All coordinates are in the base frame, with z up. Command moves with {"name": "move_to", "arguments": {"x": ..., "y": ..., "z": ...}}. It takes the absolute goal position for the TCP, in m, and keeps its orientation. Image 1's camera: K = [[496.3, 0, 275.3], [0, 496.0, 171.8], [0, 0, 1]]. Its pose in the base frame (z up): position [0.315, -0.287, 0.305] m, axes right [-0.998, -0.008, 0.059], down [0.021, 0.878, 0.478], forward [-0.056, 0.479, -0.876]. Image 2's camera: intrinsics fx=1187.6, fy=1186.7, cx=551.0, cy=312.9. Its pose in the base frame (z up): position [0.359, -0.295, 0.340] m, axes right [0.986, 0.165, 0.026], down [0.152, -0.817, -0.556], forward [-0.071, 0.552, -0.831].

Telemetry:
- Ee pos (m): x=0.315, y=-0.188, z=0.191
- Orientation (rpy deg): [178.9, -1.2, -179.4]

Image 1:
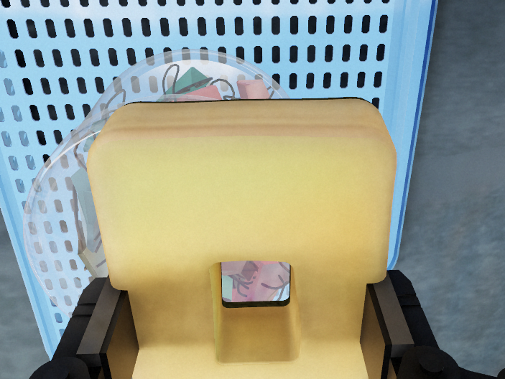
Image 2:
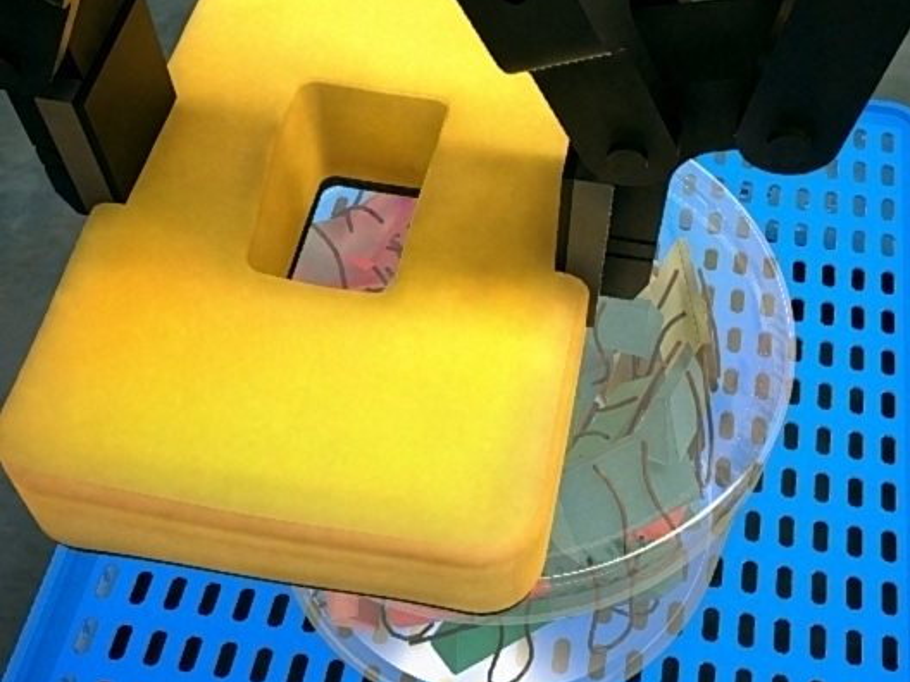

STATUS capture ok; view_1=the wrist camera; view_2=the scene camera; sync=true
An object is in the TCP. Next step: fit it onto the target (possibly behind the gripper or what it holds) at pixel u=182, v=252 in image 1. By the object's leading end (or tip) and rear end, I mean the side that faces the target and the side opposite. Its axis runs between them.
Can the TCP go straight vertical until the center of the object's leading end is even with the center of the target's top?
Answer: {"name": "move_to", "arguments": {"x": 0.315, "y": -0.188, "z": 0.187}}
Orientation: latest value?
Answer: [178.9, -1.2, -179.4]
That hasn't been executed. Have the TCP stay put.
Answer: {"name": "move_to", "arguments": {"x": 0.315, "y": -0.188, "z": 0.191}}
